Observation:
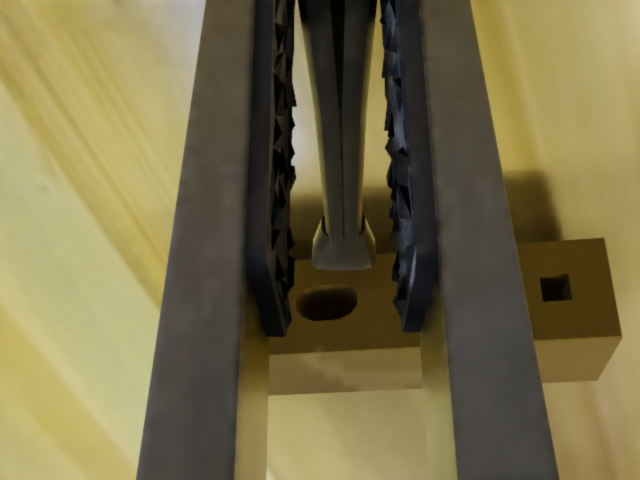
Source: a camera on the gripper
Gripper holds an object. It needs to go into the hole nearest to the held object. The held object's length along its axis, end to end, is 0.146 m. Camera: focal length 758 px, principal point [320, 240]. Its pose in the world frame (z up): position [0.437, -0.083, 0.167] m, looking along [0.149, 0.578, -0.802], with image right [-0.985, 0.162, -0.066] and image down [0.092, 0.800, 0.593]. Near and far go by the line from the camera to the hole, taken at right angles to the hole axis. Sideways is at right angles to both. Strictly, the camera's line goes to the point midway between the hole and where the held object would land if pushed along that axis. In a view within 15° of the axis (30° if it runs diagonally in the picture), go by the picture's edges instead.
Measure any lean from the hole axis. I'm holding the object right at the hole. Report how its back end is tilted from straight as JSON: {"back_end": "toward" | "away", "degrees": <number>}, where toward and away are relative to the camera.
{"back_end": "away", "degrees": 9}
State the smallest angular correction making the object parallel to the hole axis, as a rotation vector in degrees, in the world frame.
[-12, 4, 7]
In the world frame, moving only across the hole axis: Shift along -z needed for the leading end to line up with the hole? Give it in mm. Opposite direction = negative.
1
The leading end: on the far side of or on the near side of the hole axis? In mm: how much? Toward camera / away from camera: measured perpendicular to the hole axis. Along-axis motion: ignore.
near side, 4 mm
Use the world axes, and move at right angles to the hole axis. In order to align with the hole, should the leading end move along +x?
yes
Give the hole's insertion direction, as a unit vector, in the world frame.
[0.00, 0.88, -0.47]
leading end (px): [344, 262]
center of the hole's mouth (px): [326, 302]
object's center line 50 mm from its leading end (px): [340, 70]
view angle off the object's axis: 36°
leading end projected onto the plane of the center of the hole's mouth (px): [360, 306]
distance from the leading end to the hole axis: 8 mm
